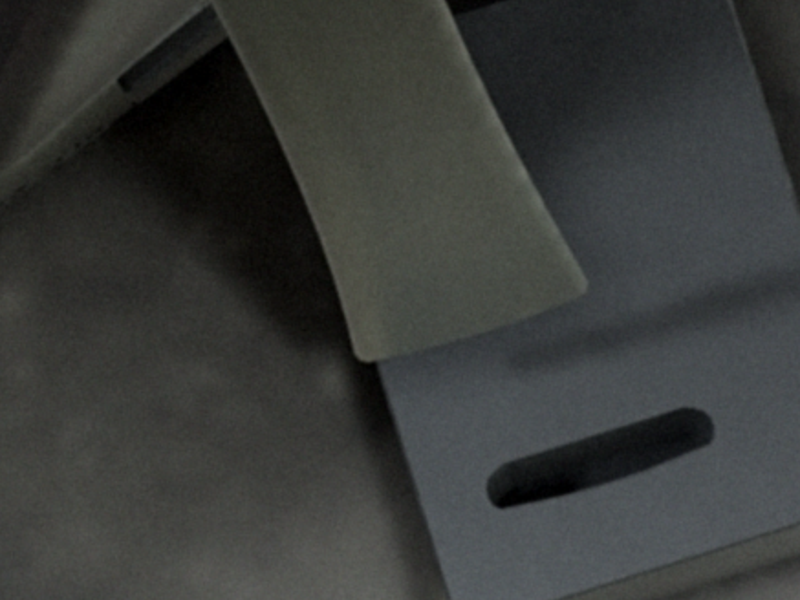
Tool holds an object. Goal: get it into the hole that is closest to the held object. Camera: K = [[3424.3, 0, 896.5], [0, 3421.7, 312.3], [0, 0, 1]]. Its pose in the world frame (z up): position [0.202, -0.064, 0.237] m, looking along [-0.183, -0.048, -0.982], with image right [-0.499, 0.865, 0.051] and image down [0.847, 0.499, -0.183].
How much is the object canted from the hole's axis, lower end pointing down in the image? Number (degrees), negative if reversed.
-1
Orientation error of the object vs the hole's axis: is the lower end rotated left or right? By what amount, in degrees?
0°
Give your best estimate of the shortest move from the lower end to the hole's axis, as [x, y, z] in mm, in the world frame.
[1.7, 9.3, 0.0]
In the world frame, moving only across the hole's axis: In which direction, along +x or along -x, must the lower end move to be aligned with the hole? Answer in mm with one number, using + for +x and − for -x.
+2
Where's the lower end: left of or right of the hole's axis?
Left
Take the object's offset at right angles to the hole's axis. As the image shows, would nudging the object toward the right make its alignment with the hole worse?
No
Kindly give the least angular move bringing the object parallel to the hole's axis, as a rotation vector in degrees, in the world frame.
[1, -1, 0]
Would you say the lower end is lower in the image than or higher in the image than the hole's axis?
Higher
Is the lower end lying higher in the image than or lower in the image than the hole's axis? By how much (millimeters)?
6 mm higher
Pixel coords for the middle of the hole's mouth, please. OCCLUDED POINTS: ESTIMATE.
(600,459)
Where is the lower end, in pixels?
(472,319)
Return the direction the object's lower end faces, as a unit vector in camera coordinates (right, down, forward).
[-0.05, 0.16, 0.99]
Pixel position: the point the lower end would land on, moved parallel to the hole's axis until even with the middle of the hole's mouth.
(489,363)
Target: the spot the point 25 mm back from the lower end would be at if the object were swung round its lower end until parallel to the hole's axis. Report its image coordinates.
(438,233)
